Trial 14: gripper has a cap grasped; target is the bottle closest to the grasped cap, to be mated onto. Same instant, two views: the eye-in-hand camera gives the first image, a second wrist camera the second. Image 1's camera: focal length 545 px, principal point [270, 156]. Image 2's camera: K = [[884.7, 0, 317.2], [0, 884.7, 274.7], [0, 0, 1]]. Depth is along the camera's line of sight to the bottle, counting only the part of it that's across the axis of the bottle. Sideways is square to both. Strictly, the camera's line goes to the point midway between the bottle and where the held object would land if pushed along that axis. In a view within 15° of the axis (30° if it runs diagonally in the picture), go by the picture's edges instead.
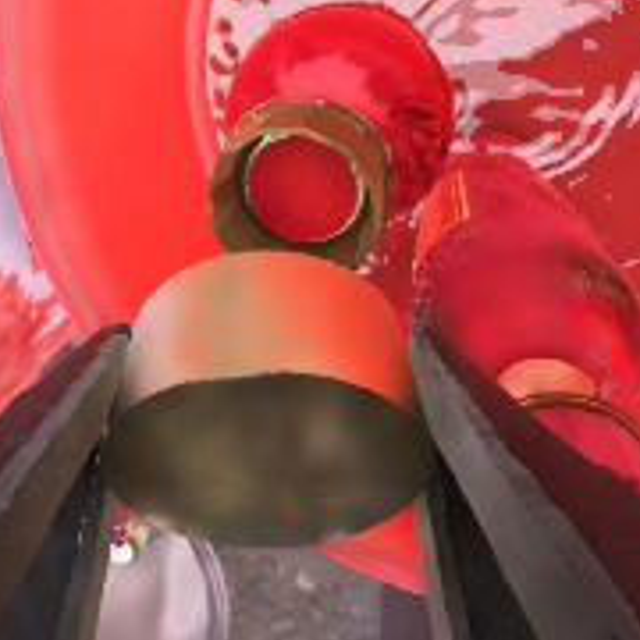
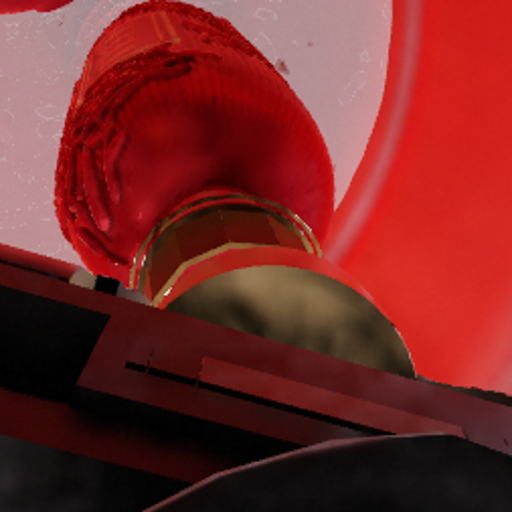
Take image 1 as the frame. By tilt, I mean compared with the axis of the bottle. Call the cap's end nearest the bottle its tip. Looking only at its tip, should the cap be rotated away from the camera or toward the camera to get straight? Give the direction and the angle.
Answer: Away from the camera, 9°
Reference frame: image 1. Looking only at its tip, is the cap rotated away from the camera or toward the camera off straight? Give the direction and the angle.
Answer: Toward the camera, 9°
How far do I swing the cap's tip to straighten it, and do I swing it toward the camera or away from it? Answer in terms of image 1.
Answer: 9°, away from the camera
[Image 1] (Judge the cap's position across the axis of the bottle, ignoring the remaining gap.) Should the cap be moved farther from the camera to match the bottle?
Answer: No
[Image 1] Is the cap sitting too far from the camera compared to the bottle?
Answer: Yes
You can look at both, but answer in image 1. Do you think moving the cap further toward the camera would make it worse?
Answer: No
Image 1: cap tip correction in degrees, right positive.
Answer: 18
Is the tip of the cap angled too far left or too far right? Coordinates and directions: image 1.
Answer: Too far left
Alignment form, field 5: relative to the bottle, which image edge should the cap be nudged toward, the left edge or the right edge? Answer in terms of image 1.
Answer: Left edge
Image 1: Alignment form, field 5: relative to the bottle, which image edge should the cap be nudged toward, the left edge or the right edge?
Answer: Left edge
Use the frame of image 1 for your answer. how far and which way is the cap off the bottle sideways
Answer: 6.8 mm right
